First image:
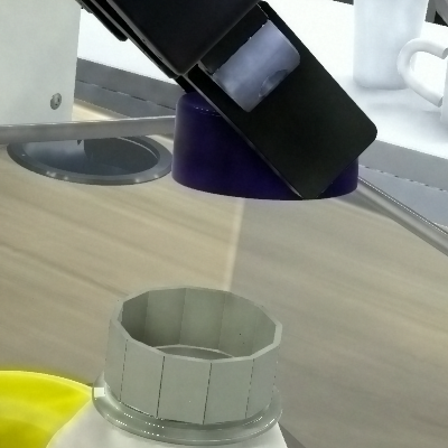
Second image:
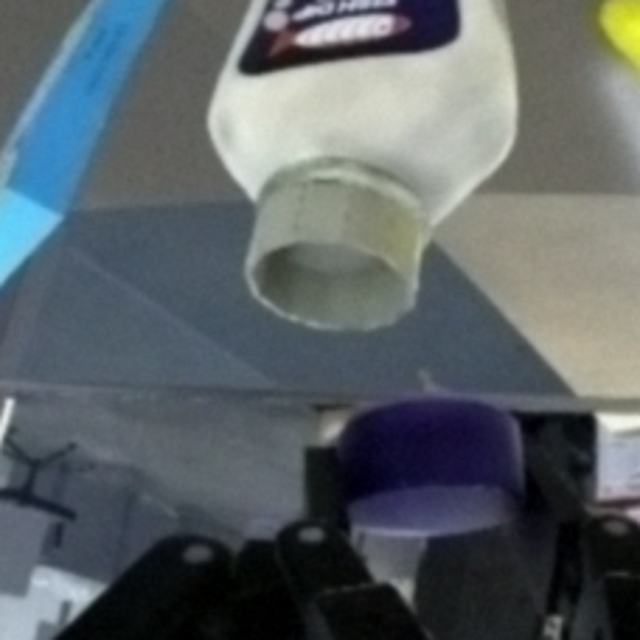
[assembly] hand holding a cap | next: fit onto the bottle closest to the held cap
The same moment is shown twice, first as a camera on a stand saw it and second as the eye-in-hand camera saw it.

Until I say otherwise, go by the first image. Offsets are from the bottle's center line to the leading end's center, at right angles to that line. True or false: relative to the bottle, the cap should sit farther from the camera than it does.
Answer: False

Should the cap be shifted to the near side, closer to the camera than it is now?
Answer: Yes

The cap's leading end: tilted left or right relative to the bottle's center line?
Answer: Right

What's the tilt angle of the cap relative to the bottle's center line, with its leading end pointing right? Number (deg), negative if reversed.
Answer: 3.7

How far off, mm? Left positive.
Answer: -10.1 mm

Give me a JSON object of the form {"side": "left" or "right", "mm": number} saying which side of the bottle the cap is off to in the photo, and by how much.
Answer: {"side": "right", "mm": 10.1}

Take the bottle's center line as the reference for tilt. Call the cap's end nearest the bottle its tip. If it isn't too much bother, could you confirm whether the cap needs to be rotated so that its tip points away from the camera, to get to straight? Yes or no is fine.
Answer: Yes

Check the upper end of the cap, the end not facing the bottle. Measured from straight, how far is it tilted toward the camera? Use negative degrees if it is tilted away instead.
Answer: -8.5°
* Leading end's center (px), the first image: [264, 181]
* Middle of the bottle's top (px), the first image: [198, 321]
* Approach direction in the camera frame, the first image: [-0.15, 0.91, 0.38]
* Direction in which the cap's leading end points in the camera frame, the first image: [-0.08, 0.97, 0.24]
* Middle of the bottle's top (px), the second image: [330, 289]
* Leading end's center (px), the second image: [426, 436]
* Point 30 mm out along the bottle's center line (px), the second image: [308, 421]
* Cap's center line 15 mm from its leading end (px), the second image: [430, 502]
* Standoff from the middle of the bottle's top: 22.0 mm
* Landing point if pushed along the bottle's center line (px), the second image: [434, 347]
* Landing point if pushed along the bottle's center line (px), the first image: [251, 270]

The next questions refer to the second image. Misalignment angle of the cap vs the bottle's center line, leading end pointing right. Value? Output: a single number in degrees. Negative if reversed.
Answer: -9.2

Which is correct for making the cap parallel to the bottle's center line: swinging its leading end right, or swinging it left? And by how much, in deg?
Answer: Right, 9.2°
